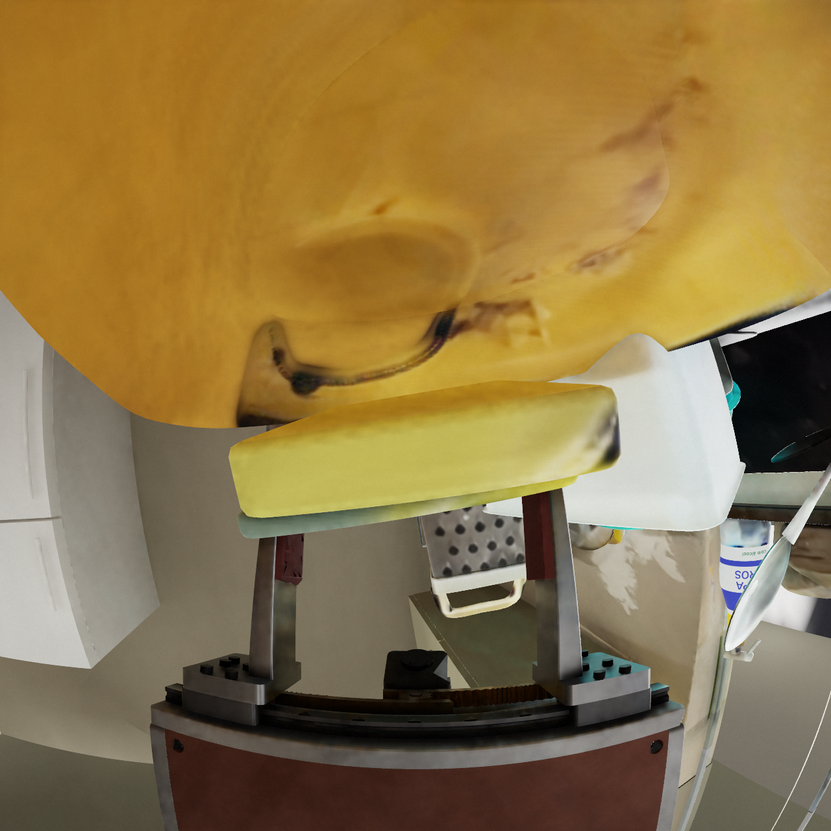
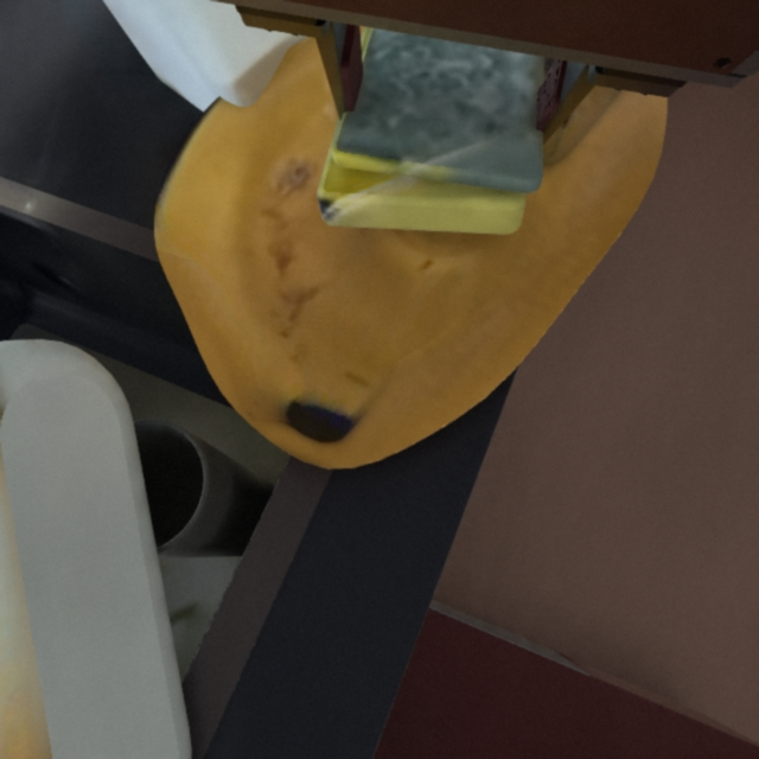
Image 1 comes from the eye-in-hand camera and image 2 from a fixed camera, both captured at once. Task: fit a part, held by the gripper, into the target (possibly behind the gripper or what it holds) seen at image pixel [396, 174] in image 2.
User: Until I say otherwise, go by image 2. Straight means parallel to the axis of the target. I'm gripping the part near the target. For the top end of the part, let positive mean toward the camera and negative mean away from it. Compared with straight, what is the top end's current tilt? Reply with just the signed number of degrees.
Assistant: -9.5
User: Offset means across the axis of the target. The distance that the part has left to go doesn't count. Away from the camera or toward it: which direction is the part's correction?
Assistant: Toward the camera.
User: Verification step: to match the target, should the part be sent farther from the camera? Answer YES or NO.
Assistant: NO
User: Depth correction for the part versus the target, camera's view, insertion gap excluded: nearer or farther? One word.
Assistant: nearer
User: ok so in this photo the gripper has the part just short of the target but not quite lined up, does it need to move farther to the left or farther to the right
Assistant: farther to the left
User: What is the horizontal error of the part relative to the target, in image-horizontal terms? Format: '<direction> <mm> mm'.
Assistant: right 18.5 mm
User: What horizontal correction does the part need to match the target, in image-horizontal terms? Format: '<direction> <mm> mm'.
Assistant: left 18.5 mm
